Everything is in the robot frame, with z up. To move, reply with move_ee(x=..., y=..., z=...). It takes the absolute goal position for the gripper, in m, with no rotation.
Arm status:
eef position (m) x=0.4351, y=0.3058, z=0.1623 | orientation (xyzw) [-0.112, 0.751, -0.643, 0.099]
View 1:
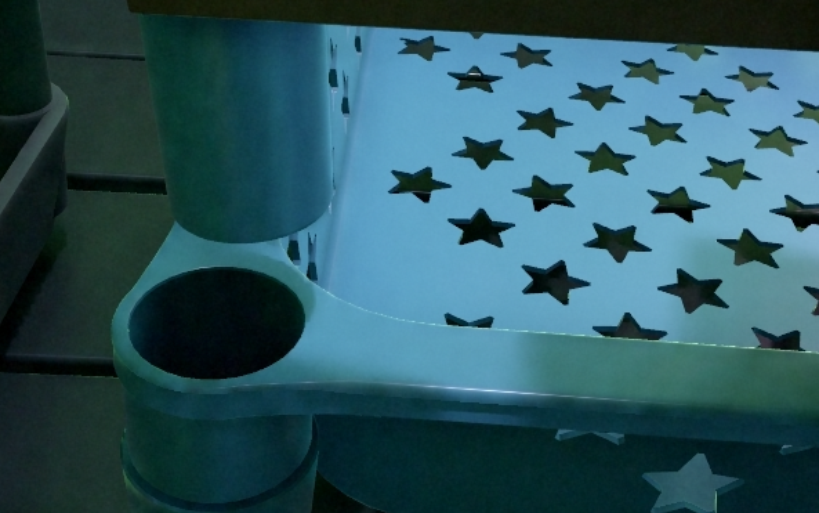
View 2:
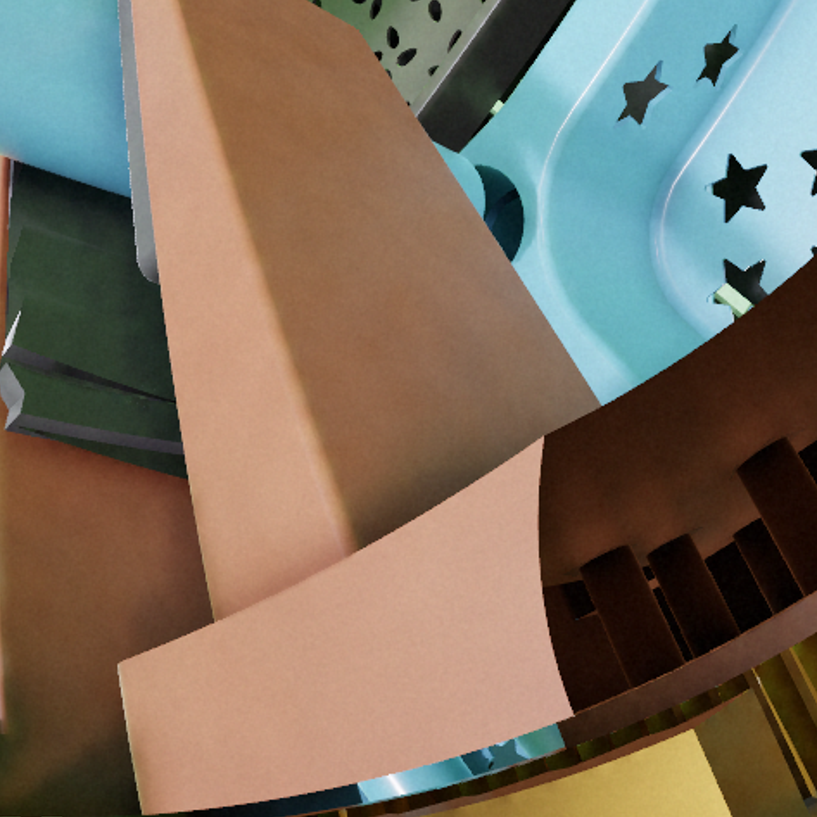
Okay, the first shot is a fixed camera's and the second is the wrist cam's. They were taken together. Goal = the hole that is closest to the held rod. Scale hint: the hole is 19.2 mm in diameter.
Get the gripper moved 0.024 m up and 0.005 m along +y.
move_ee(x=0.4351, y=0.3108, z=0.1863)
